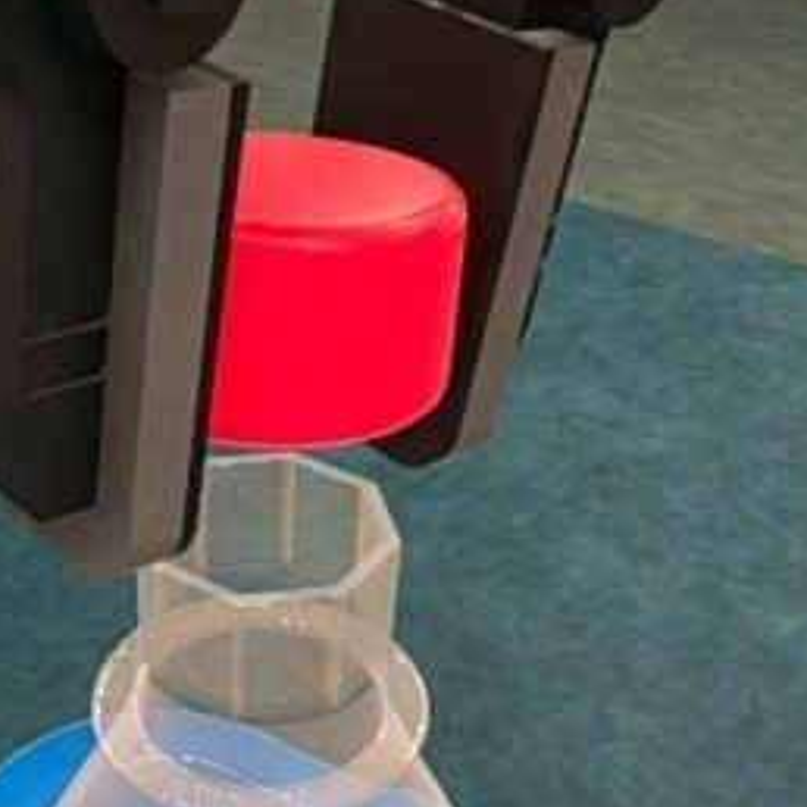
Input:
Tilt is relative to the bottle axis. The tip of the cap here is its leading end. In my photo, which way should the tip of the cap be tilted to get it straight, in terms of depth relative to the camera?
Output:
Away from the camera
